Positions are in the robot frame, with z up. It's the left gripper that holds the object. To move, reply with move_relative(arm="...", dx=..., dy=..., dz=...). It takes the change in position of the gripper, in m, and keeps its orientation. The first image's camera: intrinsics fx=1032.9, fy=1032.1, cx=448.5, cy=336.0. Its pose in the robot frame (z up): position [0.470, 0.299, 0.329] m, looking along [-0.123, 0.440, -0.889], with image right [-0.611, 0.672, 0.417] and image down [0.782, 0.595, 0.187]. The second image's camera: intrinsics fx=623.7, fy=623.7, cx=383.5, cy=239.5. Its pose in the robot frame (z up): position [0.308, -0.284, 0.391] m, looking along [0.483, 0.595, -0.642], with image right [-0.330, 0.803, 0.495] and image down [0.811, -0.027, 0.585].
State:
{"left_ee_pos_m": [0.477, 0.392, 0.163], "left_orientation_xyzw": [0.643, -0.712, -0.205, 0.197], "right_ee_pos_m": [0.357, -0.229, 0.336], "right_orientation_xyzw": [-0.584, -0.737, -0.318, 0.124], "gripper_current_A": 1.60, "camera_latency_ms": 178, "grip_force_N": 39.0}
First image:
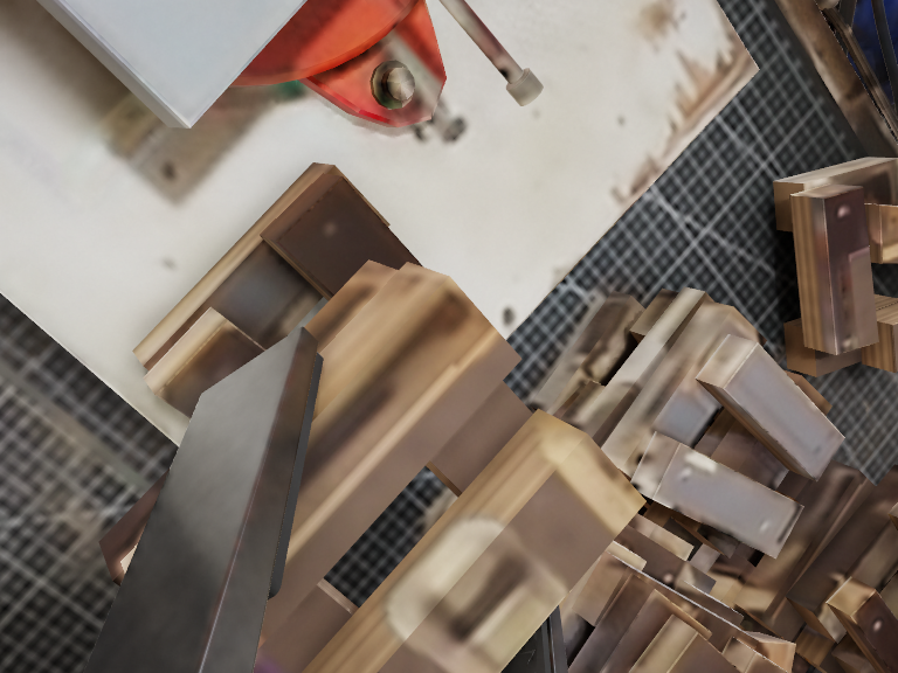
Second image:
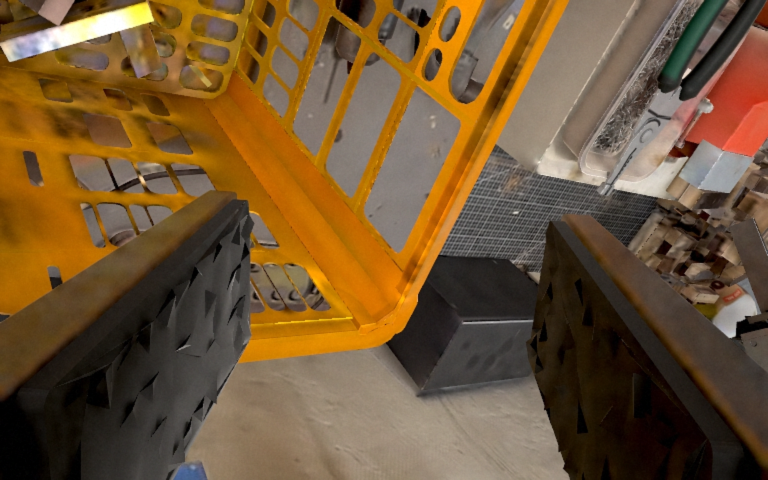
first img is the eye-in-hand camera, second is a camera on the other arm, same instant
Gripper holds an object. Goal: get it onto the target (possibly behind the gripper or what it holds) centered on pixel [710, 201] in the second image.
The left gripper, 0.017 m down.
move_relative(arm="left", dx=0.000, dy=0.000, dz=-0.017)
